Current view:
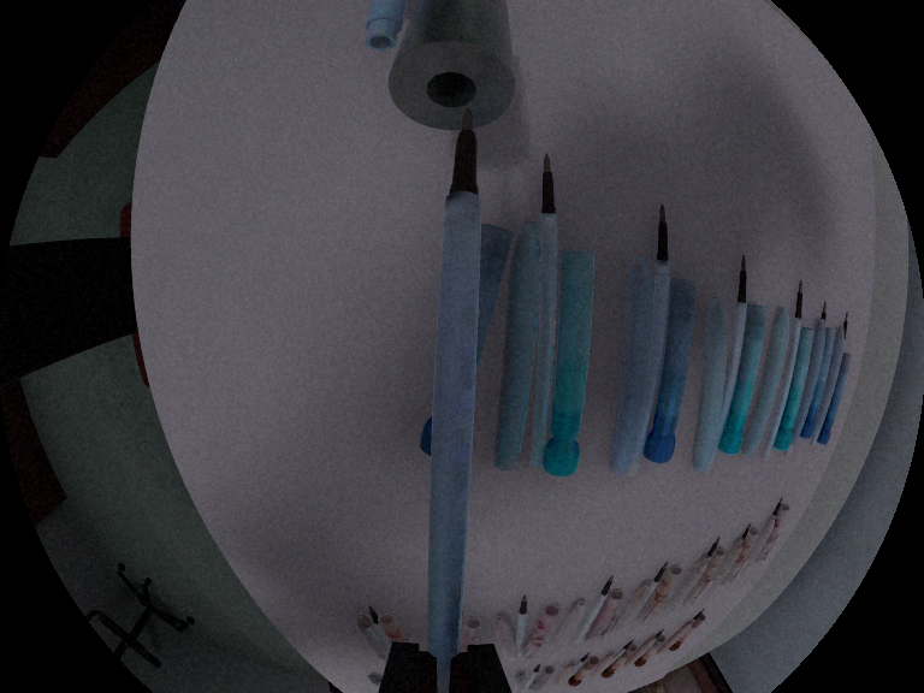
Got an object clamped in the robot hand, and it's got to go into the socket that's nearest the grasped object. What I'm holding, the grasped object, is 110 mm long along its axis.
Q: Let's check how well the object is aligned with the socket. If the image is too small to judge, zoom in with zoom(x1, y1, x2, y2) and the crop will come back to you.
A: zoom(340, 10, 550, 220)
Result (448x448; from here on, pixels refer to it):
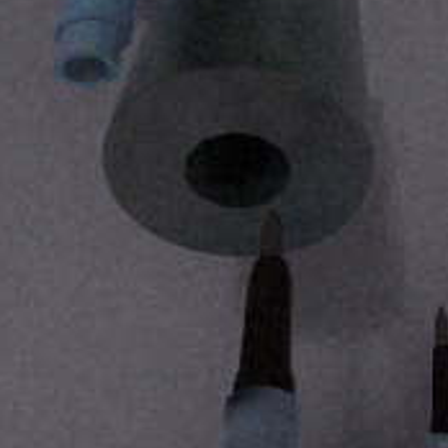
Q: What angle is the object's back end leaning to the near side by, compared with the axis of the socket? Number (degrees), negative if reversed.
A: -1
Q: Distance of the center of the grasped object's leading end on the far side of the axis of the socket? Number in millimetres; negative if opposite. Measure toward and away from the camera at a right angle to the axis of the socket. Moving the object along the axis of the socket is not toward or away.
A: 1.9
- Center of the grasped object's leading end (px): [273, 211]
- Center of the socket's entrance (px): [237, 172]
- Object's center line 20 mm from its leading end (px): [263, 395]
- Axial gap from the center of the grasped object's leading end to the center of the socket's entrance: 3.1 mm
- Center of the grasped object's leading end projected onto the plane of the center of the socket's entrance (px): [275, 190]
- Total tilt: 1°
